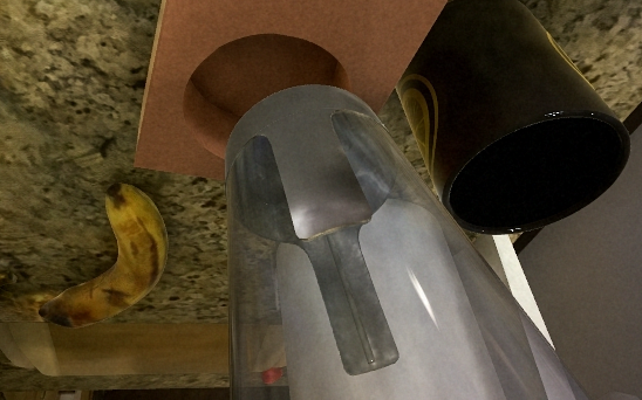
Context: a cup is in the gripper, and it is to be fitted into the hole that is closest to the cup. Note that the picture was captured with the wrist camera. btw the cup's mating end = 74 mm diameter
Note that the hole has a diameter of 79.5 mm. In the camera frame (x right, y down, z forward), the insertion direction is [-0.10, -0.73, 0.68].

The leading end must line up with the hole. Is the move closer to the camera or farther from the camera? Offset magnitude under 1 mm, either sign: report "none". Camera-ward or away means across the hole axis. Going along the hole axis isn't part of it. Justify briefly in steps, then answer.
Leading end at x=302, y=149, hole at x=268, y=108
Gap along the axis ≈ 27.0 mm
Pushed straight in, it lands at x=295, y=109
Its miss has a component of 5.4 px farther from the camera
Scale that way ≈ 1.61 px/mm
Offset = 5.4 / 1.61 = 3.4 mm
=> Closer

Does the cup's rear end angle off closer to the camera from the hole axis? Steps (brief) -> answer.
If it were straight, the cup would be seen about 46° from end-on
It's seen about 40° from end-on
Its rear end leans 46 - 40 = 6° closer to the camera, so its leading end points farther from the camera
=> Yes

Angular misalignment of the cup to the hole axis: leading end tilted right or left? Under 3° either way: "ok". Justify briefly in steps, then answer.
Leading end at x=302, y=149
50 mm back along its center line: x=331, y=233
If it were straight, that would be at x=319, y=244
The difference has a component of 13.3 px right
At about 2.71 px/mm, that's 13.3 / 2.71 = 4.9 mm
Its rear end leans asin(4.9 / 50) = 6° that way, so its leading end points left
=> Left

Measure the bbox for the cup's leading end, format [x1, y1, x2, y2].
[225, 83, 376, 205]

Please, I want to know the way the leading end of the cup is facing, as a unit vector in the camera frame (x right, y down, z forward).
[-0.18, -0.63, 0.75]

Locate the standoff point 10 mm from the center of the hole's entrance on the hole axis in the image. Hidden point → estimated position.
x=270, y=122
